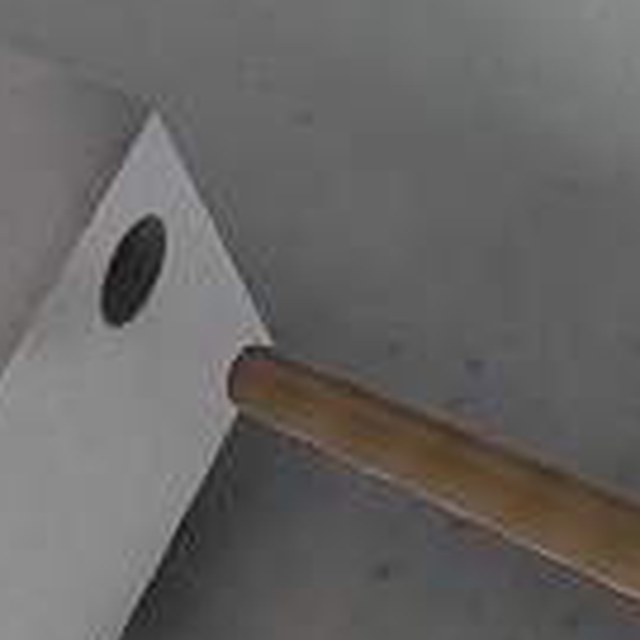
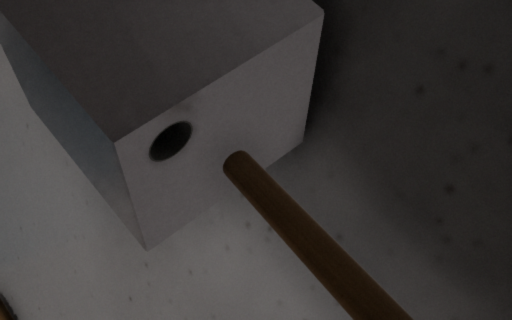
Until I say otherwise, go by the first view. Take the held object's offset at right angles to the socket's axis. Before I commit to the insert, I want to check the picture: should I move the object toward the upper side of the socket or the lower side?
Move it toward the upper side in the picture.

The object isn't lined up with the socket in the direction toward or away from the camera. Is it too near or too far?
Too far
